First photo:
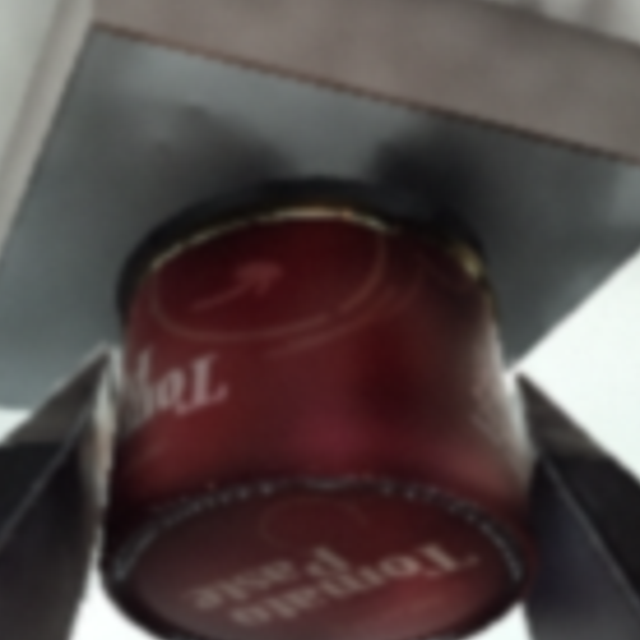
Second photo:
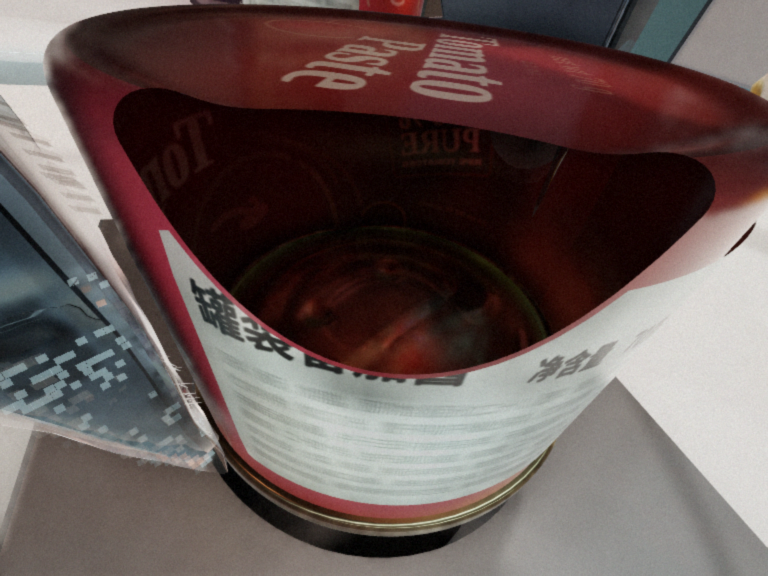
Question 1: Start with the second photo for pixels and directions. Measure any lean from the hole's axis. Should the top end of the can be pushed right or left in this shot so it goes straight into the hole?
Right.

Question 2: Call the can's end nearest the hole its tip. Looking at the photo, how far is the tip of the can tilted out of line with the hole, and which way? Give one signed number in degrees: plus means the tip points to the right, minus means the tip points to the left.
7°

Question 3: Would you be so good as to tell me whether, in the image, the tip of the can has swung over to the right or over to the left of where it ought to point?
It has swung 7° over to the right.
